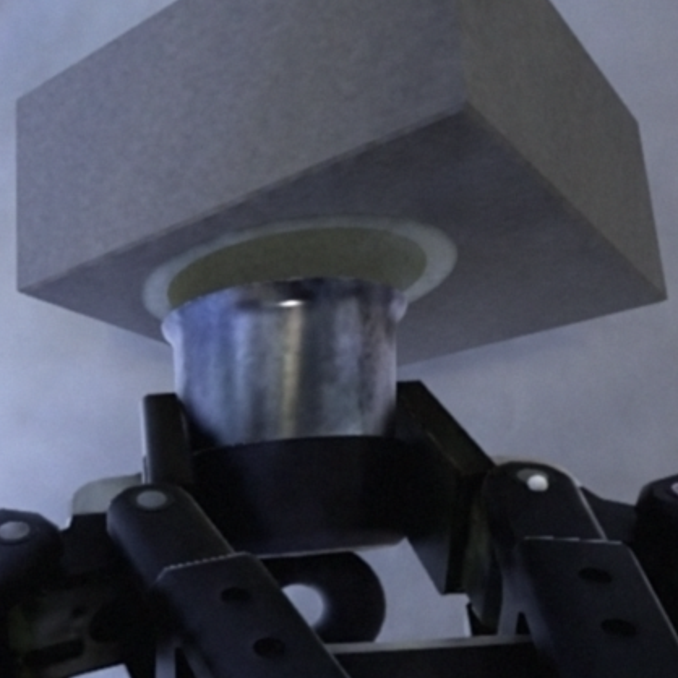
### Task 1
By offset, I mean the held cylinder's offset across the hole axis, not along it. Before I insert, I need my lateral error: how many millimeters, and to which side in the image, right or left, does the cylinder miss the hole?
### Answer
2.5 mm, left
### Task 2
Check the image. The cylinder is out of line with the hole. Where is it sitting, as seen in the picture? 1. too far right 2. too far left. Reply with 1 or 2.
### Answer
2
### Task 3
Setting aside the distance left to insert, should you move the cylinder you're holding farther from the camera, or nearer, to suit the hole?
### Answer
Nearer
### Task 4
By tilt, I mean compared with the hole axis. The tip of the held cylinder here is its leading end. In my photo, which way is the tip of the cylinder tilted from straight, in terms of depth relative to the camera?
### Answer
Toward the camera
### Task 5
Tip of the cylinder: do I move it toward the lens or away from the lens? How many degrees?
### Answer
Away from the lens, 3°
